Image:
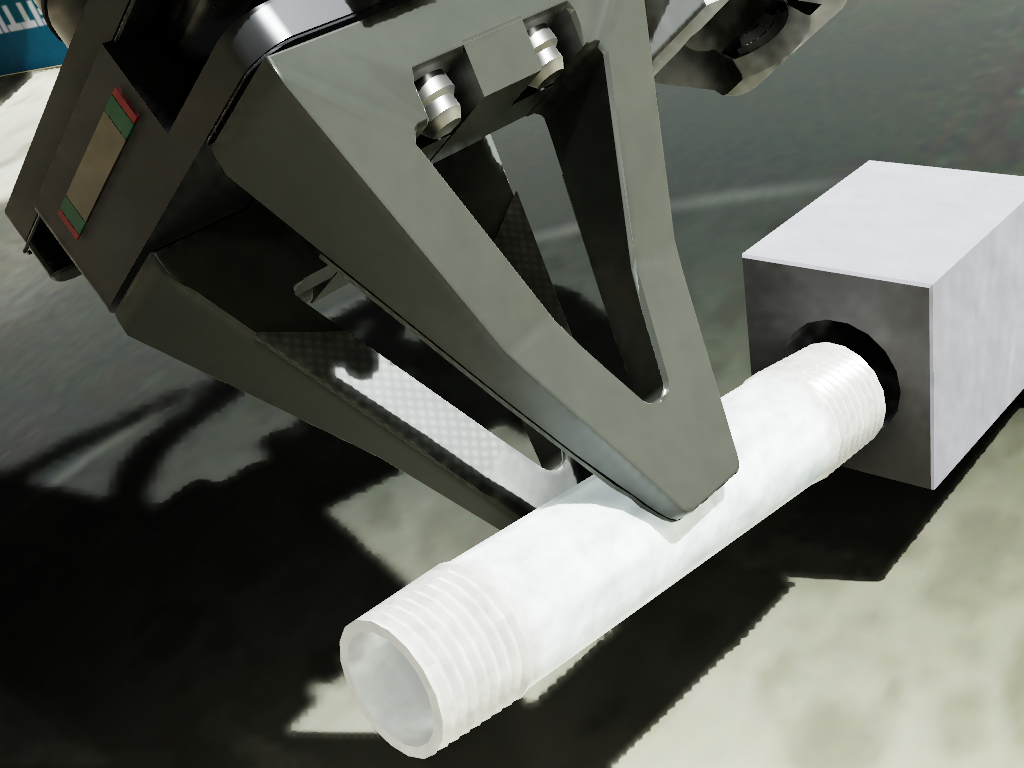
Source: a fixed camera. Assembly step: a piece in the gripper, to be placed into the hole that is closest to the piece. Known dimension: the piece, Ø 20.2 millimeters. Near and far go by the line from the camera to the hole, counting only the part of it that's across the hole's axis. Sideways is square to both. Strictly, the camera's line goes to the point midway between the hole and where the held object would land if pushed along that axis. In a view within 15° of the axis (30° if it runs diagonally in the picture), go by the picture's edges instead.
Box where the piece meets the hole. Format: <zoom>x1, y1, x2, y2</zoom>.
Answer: <zoom>450, 268, 950, 768</zoom>
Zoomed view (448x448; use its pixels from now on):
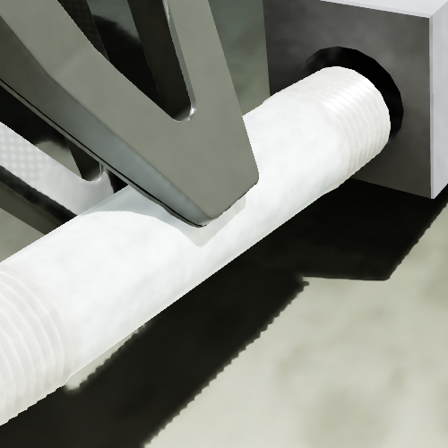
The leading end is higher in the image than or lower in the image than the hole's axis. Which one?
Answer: lower
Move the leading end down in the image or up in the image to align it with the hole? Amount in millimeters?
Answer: 1.5 mm up
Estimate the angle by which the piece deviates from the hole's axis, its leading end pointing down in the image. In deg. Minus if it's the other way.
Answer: 6
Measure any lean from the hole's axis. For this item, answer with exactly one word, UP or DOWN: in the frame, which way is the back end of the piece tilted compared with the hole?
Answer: UP
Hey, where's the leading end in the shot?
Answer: [345, 114]
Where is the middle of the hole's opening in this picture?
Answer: [349, 99]
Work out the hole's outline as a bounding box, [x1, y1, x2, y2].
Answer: [297, 46, 403, 150]
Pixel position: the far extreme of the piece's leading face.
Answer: [316, 140]
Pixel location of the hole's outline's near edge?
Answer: [383, 67]
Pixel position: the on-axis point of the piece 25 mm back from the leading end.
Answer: [266, 166]
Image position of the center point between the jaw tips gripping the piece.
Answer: [184, 228]
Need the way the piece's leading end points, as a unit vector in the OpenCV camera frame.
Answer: [0.70, -0.36, 0.62]
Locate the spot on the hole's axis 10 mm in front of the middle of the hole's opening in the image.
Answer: [322, 123]
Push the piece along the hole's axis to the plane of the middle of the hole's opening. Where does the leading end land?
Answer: [352, 107]
